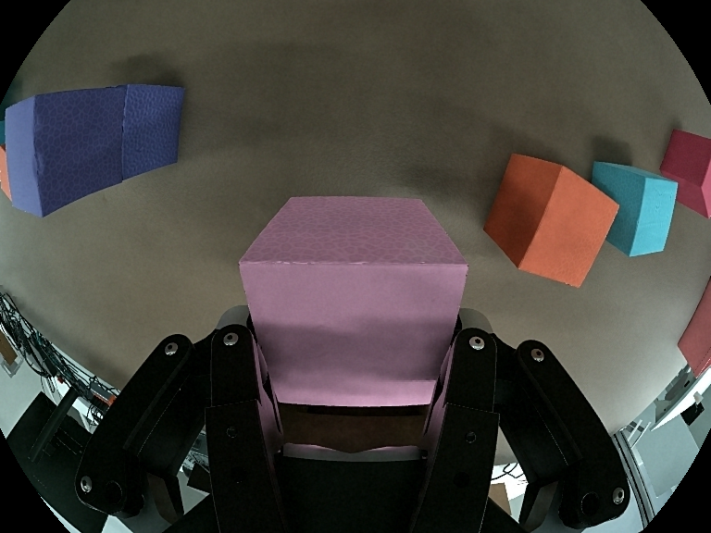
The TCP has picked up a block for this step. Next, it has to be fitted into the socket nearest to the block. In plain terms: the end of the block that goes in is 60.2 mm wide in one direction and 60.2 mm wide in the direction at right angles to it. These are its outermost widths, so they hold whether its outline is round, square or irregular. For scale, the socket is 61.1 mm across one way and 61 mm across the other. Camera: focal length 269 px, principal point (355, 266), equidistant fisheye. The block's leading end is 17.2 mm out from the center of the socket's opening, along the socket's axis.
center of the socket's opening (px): (365, 365)
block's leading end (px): (355, 352)
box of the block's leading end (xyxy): [278, 310, 430, 405]
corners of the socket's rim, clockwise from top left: (316, 325), (415, 327), (431, 415), (296, 411)
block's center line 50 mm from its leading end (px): (356, 255)
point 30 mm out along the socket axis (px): (366, 323)
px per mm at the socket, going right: 1.9
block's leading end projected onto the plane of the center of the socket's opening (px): (355, 375)

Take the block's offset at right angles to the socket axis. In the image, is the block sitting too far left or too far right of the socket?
Left

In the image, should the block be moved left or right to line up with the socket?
Right

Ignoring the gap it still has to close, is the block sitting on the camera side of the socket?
Yes

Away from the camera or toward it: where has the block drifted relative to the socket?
Toward it

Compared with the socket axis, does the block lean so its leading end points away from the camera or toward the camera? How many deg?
away, 1 degree

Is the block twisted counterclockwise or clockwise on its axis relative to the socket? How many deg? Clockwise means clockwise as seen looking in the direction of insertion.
counterclockwise, 2 degrees

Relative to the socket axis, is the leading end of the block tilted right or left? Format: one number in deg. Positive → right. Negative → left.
-1

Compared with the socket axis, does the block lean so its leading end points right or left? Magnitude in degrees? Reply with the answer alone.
left, 1 degree

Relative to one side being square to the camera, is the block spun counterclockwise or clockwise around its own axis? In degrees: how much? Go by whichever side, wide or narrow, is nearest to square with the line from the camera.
0 degrees
